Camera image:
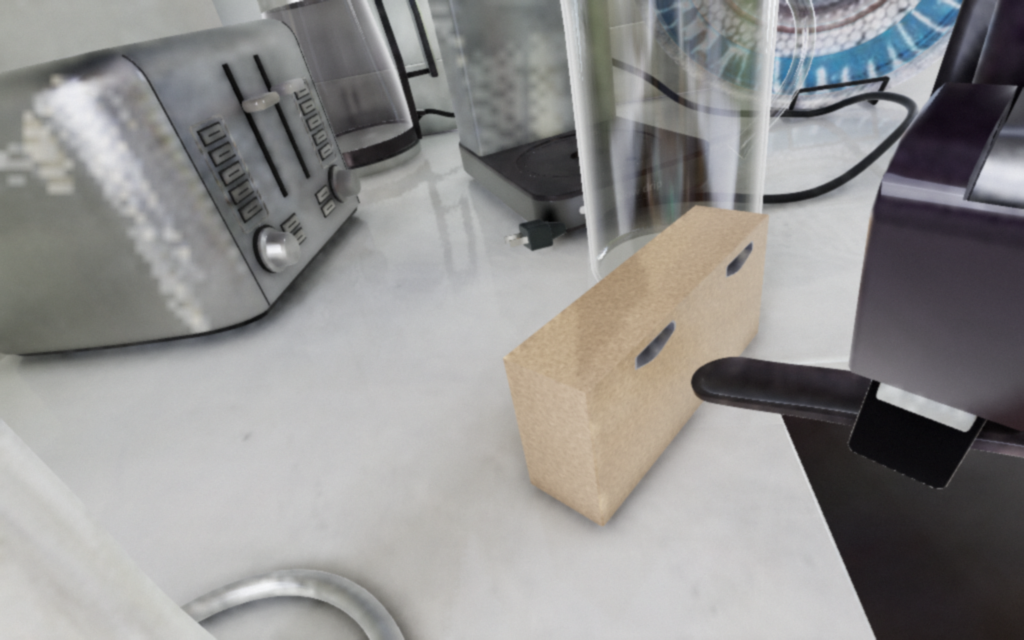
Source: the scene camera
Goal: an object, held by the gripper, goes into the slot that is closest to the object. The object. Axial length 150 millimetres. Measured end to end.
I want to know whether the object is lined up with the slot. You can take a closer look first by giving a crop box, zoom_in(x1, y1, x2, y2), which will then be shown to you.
zoom_in(520, 240, 880, 600)
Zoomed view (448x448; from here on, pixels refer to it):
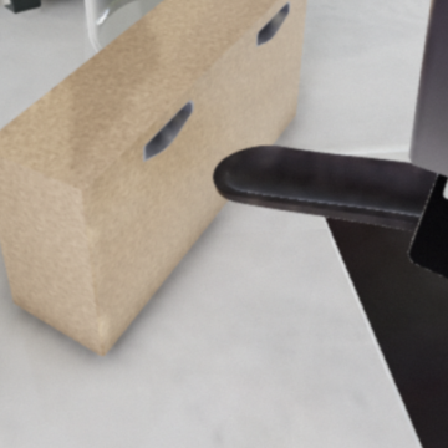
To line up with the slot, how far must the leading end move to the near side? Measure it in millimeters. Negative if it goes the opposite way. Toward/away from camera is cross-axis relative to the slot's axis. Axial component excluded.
-9
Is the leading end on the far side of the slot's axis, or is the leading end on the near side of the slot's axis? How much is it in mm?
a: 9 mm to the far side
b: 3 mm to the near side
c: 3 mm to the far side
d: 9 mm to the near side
d
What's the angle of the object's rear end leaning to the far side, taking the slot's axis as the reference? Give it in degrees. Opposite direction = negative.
-9
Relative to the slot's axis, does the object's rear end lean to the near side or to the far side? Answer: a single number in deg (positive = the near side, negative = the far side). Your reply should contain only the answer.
9
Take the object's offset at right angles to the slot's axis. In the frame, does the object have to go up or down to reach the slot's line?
It has to go up in the frame.
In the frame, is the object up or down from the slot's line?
It's down from the line in the frame.
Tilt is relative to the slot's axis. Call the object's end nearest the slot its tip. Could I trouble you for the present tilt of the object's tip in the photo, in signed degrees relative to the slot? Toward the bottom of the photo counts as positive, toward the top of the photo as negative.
+8°
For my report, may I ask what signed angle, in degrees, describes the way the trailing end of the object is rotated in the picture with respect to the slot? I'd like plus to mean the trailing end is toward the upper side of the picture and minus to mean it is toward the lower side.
+8°
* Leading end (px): (219, 167)
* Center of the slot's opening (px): (169, 132)
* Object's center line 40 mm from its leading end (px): (373, 194)
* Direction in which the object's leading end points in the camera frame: [-0.66, -0.09, 0.74]
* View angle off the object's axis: 62 degrees
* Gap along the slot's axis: 21 mm
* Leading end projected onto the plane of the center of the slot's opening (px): (153, 144)
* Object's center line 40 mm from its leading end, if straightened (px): (373, 219)
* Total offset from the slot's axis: 10 mm
